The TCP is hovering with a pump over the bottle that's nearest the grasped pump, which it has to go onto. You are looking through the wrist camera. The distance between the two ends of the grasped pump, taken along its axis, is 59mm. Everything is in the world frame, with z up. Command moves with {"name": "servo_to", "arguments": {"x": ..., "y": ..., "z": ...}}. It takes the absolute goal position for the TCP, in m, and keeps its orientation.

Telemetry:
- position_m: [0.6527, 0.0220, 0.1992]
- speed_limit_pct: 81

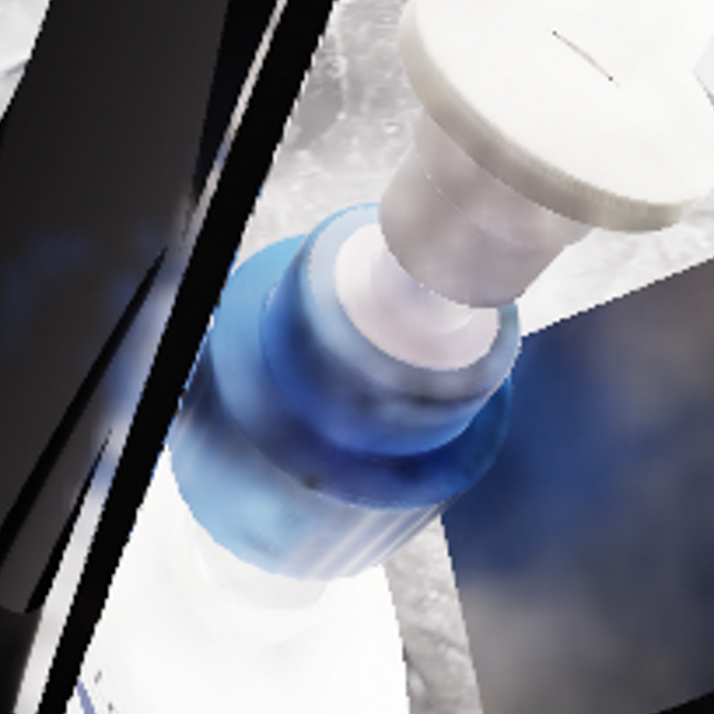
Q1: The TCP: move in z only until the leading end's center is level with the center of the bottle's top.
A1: {"name": "servo_to", "arguments": {"x": 0.6527, "y": 0.0220, "z": 0.1695}}
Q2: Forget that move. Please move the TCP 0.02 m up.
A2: {"name": "servo_to", "arguments": {"x": 0.6527, "y": 0.0220, "z": 0.2192}}
